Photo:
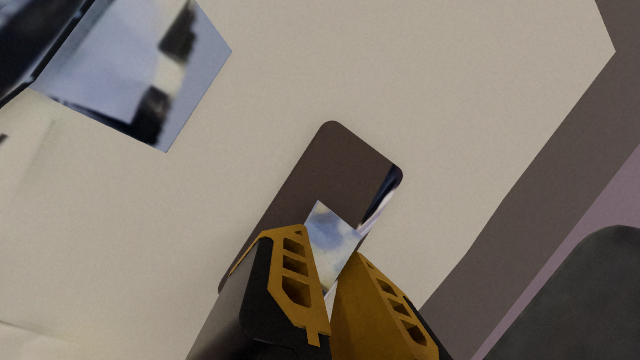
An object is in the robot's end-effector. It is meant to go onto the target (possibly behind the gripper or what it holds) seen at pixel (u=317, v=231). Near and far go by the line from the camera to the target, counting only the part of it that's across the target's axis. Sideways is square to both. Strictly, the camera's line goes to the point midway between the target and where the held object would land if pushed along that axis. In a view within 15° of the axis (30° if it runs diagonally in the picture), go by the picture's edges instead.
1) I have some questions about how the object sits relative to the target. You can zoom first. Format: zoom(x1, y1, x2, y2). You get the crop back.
zoom(130, 20, 470, 360)
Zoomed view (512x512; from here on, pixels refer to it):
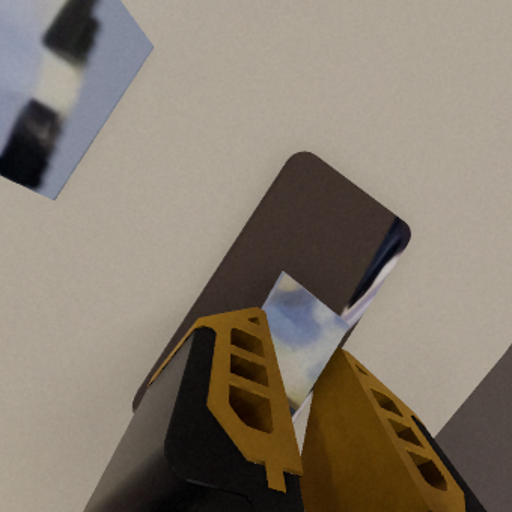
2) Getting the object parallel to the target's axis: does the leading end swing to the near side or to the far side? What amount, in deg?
Near side, 2°
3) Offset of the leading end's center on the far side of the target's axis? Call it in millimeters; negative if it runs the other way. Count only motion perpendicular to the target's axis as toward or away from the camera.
+3.3
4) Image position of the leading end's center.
(289, 340)
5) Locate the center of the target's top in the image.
(281, 318)
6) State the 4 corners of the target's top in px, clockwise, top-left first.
(295, 138), (421, 231), (271, 461), (124, 416)
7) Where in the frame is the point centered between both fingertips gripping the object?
(296, 334)
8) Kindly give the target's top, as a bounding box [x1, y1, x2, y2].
[124, 138, 421, 461]
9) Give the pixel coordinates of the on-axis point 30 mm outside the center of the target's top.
(300, 358)
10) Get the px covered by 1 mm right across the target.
2.3
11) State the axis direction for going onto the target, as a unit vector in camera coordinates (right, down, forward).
[-0.24, -0.21, 0.95]
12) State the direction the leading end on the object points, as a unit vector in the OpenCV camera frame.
[-0.25, -0.17, 0.95]
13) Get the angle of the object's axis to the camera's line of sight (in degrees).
32°
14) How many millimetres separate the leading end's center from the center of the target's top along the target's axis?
12.3 mm
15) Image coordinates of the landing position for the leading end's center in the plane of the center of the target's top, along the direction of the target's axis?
(282, 325)
